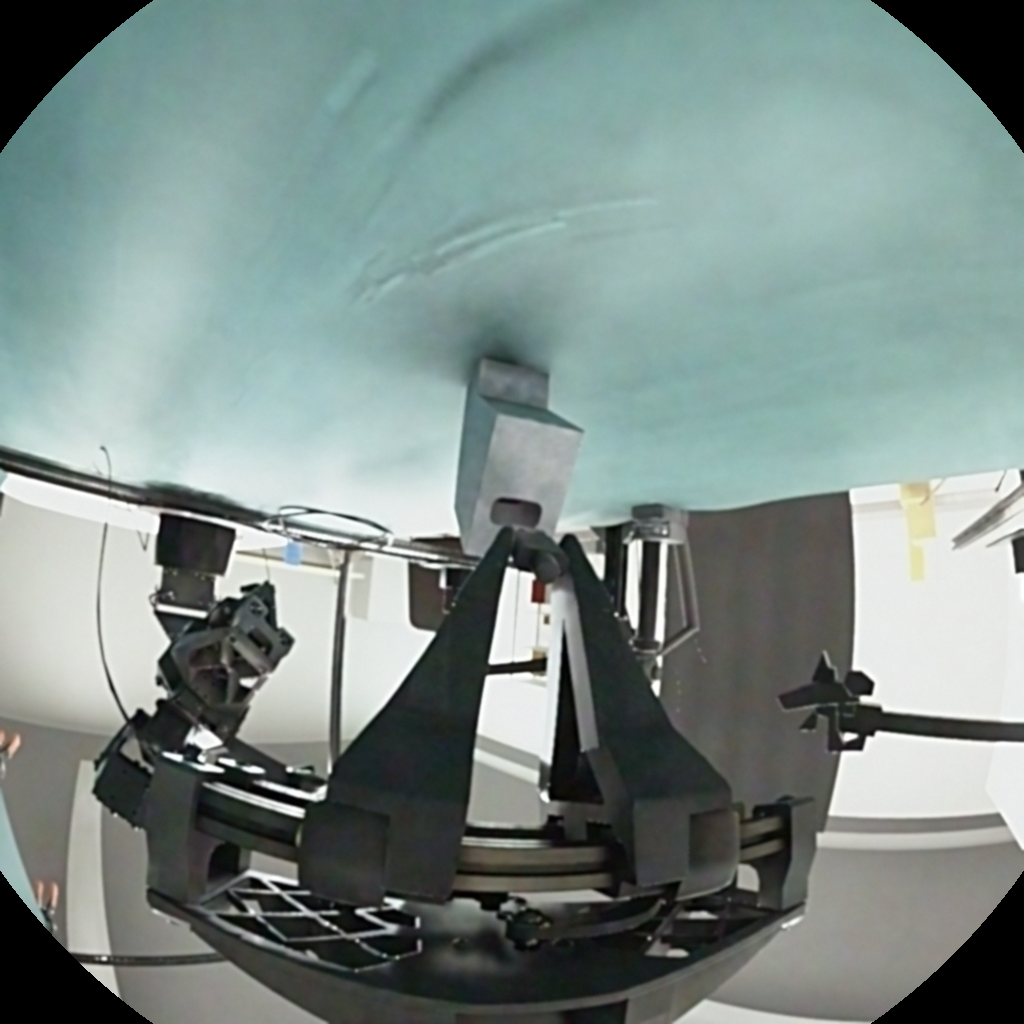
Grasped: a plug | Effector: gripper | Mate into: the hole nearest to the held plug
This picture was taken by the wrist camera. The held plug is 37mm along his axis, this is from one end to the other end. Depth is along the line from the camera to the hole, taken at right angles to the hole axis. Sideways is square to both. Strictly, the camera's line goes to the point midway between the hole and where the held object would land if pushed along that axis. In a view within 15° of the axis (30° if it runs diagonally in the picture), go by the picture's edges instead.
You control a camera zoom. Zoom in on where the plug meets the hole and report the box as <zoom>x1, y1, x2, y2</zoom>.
<zoom>410, 430, 610, 630</zoom>
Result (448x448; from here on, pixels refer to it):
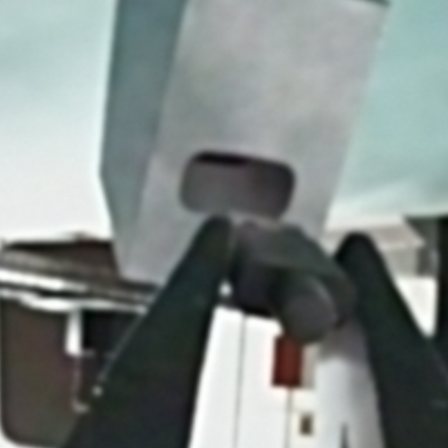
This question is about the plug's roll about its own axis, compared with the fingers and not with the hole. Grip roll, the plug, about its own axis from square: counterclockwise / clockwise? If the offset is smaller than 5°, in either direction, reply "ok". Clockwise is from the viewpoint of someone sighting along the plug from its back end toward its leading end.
ok
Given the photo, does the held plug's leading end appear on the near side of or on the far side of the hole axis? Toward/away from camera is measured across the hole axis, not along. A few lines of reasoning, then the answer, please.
Leading end at x=259, y=231, hole at x=238, y=187
Gap along the axis ≈ 3.8 mm
Pushed straight in, it lands at x=253, y=220
Its miss has a component of 36.5 px to the far side
Scale that way ≈ 6.01 px/mm
Offset = 36.5 / 6.01 = 6.1 mm
So: Far side
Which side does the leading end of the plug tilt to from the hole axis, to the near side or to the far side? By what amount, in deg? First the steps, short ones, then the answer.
Leading end at x=259, y=231
30 mm back along its center line: x=295, y=299
If it were straight, that would be at x=321, y=341
The difference has a component of 45.3 px to the near side
At about 6.9 px/mm, that's 45.3 / 6.9 = 6.6 mm
Its back end leans asin(6.6 / 30) = 13° that way, so its leading end points to the far side
So: Far side, 13°
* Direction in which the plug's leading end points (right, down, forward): [-0.11, -0.21, 0.97]
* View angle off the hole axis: 27°
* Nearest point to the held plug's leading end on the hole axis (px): x=244, y=197
